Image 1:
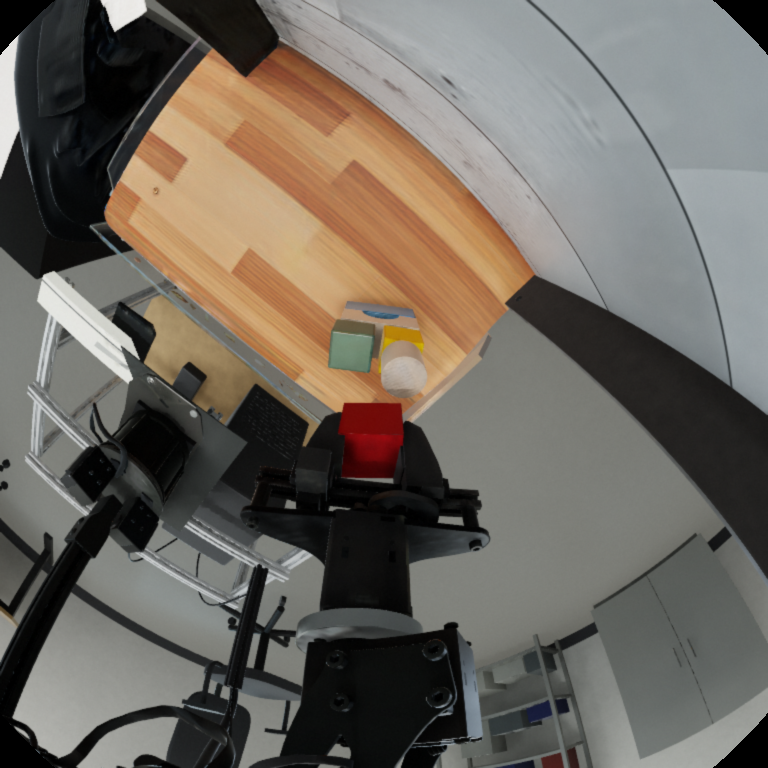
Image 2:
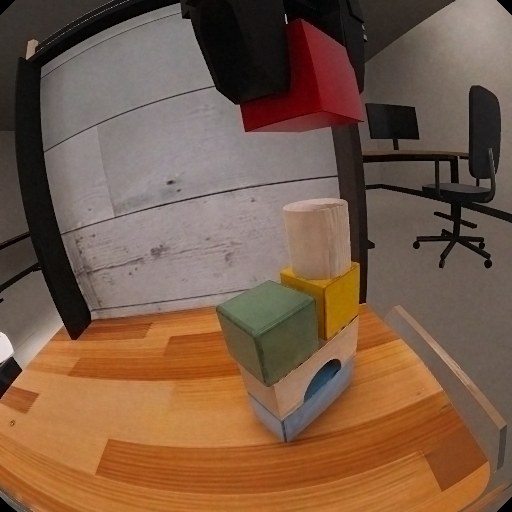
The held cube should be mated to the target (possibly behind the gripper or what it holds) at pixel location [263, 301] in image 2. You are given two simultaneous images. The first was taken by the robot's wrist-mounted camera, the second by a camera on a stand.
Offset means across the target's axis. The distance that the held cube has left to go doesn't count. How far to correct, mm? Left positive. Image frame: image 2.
24.3 mm
